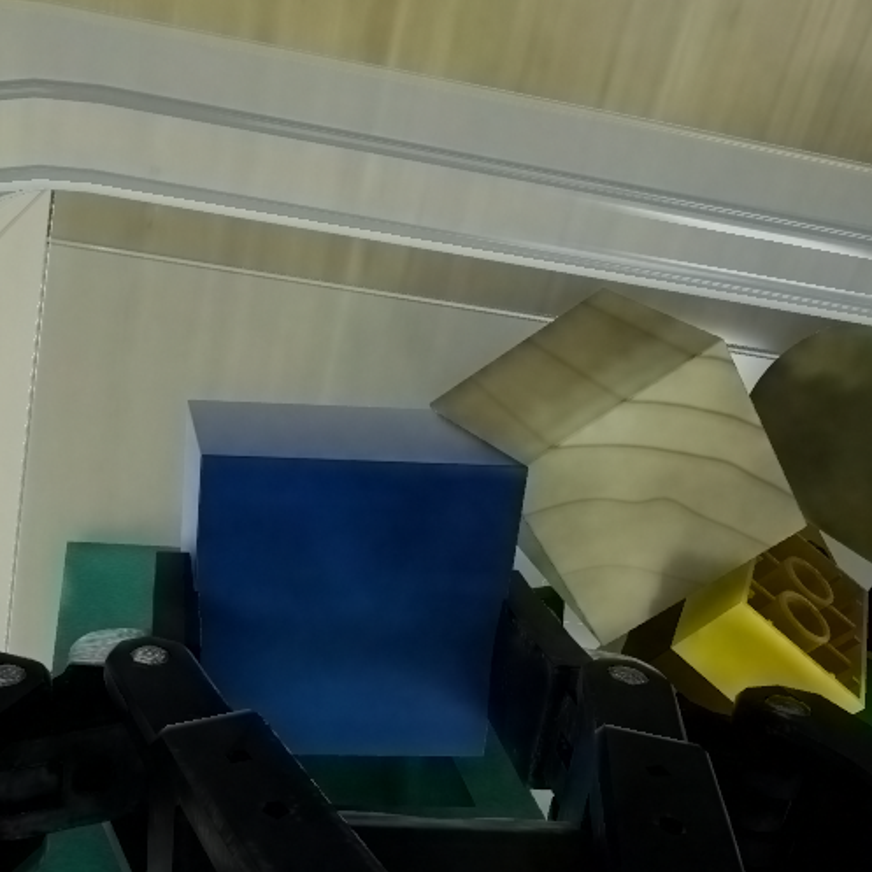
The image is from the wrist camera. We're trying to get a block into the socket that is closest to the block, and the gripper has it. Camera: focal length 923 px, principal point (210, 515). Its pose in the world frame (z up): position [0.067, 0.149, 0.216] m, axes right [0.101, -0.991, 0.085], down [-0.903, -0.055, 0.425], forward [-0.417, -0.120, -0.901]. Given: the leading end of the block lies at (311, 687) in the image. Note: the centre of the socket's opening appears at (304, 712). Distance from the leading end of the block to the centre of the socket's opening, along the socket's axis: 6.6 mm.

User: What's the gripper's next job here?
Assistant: Tilt the block's tail end 4.3° to the right and 7.4° nearer to the camera, pivoting on its leading end. Then slide it straight in.
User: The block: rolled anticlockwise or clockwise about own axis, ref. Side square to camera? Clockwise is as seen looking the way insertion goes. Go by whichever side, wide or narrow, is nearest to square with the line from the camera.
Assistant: Anticlockwise
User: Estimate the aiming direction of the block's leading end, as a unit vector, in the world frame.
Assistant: [-0.99, -0.04, 0.14]
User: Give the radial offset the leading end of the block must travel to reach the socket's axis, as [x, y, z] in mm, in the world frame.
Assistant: [0.0, 0.4, -0.4]
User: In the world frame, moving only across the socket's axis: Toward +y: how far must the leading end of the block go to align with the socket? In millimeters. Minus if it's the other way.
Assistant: 0.4
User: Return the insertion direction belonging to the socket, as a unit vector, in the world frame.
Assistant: [-1.00, 0.00, 0.00]
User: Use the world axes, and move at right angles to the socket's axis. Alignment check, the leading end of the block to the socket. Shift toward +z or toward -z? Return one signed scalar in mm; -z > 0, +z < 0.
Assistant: 0.4
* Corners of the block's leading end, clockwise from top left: (176, 631), (406, 636), (484, 757), (185, 754)
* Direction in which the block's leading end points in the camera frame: [-0.05, 0.96, 0.29]
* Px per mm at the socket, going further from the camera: 3.0
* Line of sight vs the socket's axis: 54.3°
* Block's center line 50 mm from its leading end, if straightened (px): (353, 451)
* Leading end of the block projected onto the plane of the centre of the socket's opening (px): (307, 714)
